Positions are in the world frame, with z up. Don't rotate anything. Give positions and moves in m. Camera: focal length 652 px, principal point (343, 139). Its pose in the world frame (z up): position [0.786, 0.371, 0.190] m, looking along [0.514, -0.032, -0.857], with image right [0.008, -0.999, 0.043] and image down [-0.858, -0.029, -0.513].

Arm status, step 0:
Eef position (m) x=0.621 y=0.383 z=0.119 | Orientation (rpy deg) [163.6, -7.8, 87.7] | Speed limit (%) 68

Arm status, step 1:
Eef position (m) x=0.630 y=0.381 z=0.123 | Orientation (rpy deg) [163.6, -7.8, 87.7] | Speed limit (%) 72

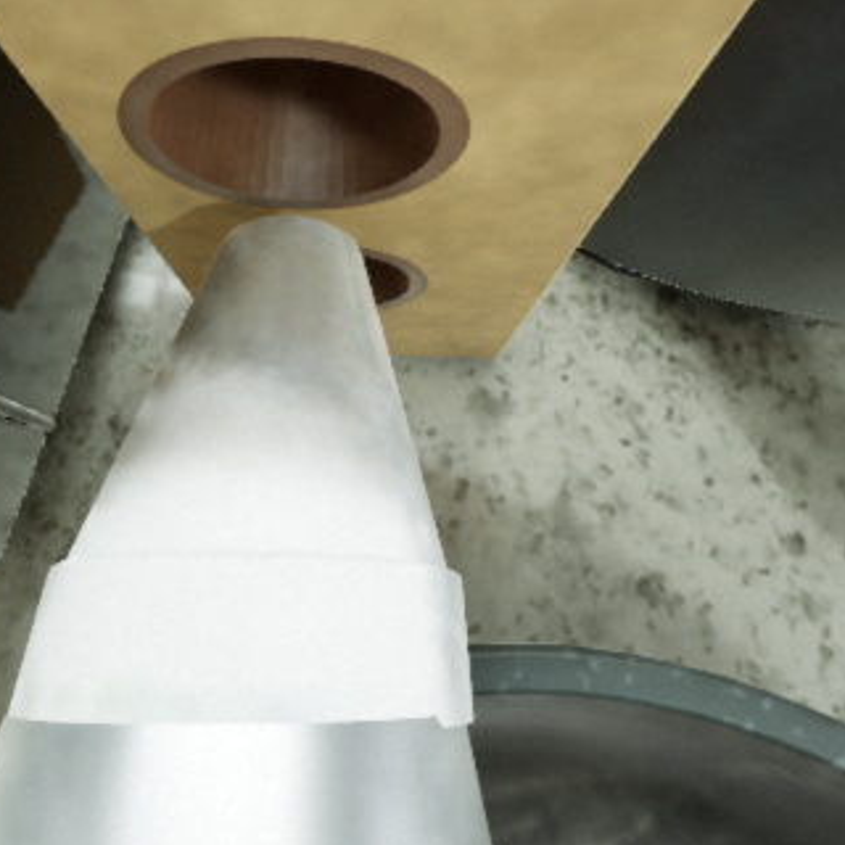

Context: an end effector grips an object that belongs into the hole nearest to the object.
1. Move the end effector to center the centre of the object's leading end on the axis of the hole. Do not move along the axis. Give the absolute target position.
x=0.630 y=0.381 z=0.133
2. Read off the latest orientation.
[163.6, -7.8, 87.7]
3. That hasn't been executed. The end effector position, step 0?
x=0.621 y=0.383 z=0.119
